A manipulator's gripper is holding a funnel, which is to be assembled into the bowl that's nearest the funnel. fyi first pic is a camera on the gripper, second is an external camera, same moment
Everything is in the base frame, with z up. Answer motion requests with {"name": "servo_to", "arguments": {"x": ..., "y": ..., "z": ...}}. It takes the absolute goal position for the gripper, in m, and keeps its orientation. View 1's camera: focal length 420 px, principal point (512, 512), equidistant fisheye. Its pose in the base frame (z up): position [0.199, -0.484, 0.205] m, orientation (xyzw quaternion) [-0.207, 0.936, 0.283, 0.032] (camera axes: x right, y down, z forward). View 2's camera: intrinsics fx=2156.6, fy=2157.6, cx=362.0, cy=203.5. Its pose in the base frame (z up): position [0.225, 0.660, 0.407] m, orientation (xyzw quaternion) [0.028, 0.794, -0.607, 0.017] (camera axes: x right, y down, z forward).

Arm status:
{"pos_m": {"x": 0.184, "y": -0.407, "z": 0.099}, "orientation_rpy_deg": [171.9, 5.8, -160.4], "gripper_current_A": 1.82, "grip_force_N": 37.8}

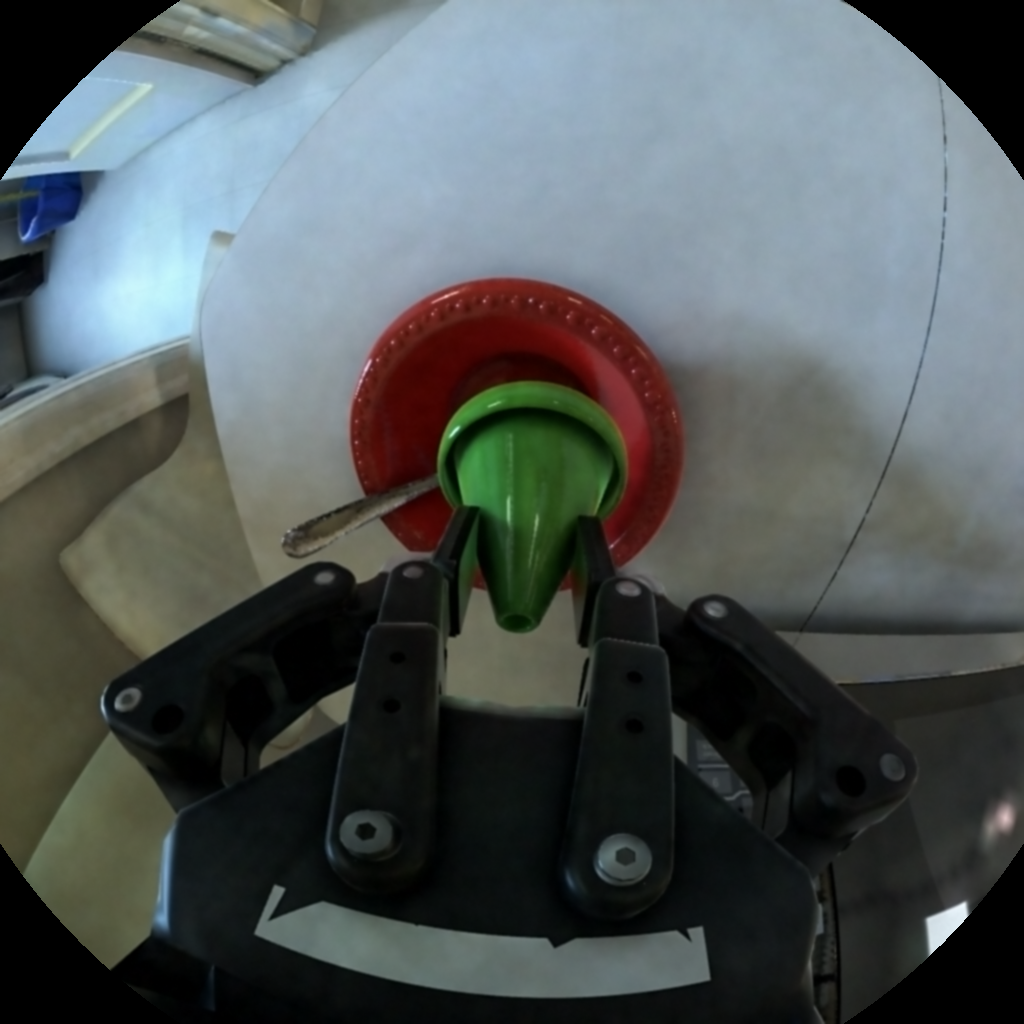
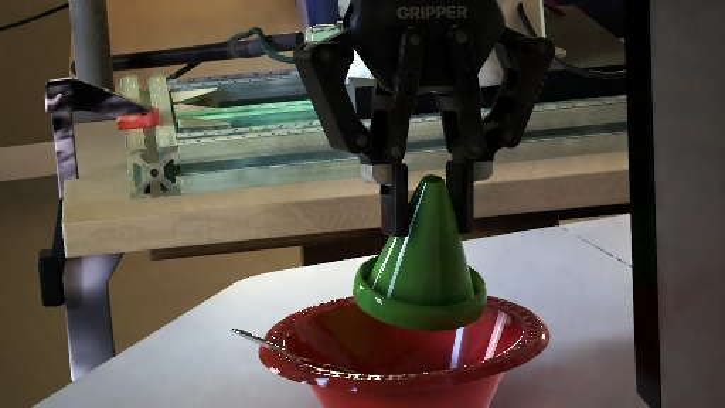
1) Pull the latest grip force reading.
37.8 N
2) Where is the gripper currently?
{"x": 0.184, "y": -0.407, "z": 0.099}
